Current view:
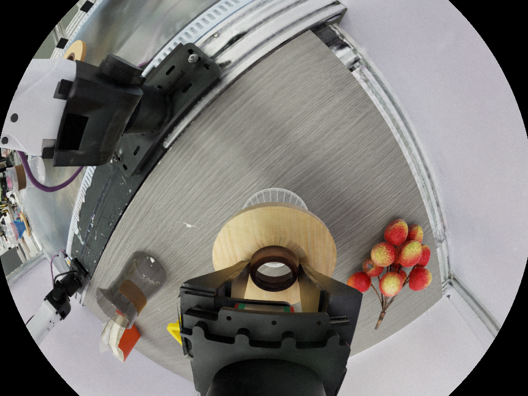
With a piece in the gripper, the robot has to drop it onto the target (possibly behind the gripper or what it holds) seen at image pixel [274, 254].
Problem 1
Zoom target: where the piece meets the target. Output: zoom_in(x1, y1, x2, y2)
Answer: zoom_in(200, 160, 370, 330)
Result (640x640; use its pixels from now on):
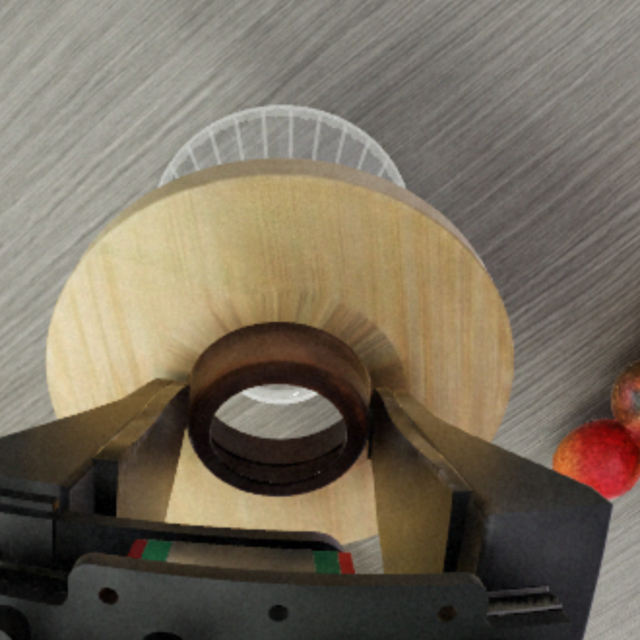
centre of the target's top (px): x=280, y=357
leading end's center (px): x=279, y=372
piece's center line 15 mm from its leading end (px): x=278, y=406
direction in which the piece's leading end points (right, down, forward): [0.06, -0.29, 0.96]
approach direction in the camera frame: [0.05, -0.30, 0.95]
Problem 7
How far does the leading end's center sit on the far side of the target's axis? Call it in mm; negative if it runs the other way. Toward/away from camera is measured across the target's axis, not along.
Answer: 4.0
